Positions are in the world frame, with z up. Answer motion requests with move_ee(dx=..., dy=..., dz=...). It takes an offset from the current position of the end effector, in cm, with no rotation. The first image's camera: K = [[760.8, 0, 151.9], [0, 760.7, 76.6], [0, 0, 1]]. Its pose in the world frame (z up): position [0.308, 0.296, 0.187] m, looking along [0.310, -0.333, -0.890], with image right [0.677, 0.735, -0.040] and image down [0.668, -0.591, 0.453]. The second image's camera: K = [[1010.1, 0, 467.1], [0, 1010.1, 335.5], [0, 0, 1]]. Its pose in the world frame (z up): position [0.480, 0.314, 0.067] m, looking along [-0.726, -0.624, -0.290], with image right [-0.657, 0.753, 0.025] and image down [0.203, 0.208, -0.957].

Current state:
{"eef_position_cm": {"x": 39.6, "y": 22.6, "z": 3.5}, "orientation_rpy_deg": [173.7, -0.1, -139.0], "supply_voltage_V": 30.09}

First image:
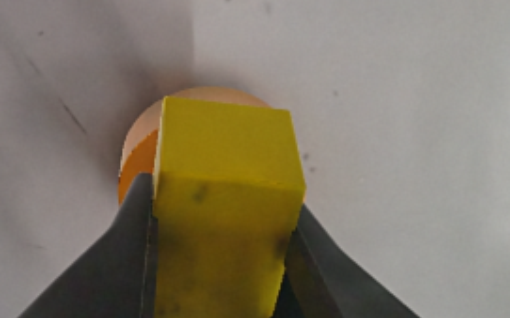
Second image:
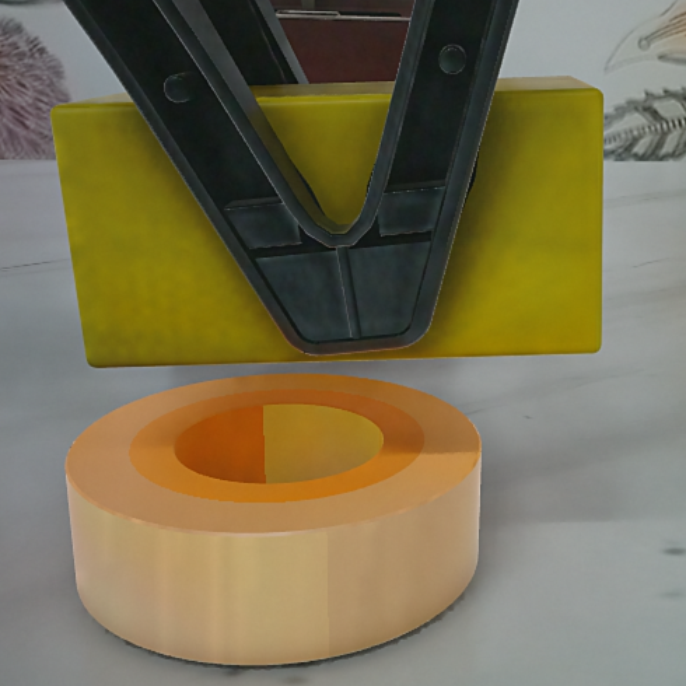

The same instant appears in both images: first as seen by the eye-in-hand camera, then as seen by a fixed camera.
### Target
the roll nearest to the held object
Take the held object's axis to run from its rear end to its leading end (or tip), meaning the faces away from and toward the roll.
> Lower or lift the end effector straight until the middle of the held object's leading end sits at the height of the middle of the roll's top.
move_ee(dx=0.0, dy=0.0, dz=-1.4)
